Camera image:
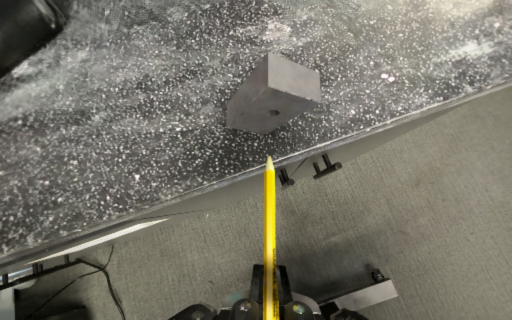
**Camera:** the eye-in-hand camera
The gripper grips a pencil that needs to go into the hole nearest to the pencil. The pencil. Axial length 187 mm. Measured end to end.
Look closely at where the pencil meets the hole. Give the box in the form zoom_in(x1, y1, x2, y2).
zoom_in(200, 80, 330, 210)
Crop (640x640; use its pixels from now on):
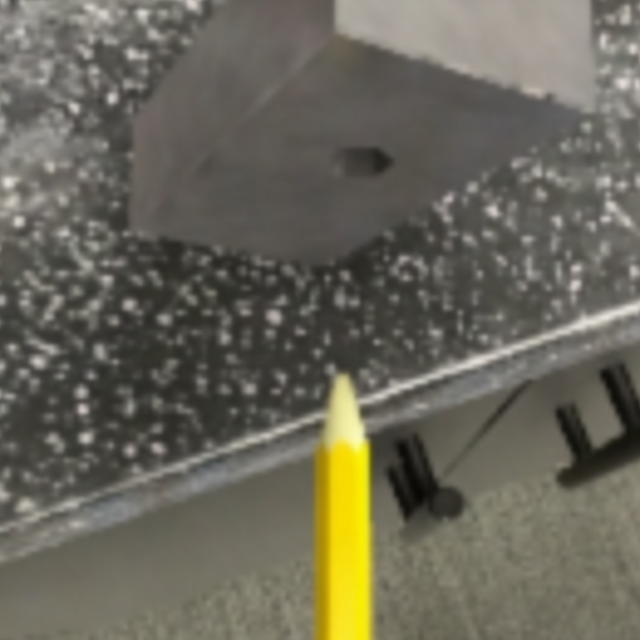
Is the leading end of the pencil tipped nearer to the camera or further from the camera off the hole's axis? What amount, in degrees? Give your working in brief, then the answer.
If it were straight, the pencil would be seen about 77° from end-on
It's seen about 79° from end-on
Its back end leans 79 - 77 = 2° further from the camera, so its leading end points nearer to the camera
Final answer: 2° nearer
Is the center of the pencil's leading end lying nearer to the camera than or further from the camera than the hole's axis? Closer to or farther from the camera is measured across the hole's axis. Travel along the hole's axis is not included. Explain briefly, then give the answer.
Leading end at [342, 373], hole at [357, 162]
Gap along the axis ≈ 30.5 mm
Pushed straight in, it lands at [341, 175]
Its miss has a component of 11.9 px further from the camera
Scale that way ≈ 2.91 px/mm
Offset = 11.9 / 2.91 = 4.1 mm
Final answer: further
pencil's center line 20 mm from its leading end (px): [342, 513]
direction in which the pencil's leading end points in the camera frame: [0.01, -0.99, 0.16]
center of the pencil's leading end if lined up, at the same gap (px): [359, 366]
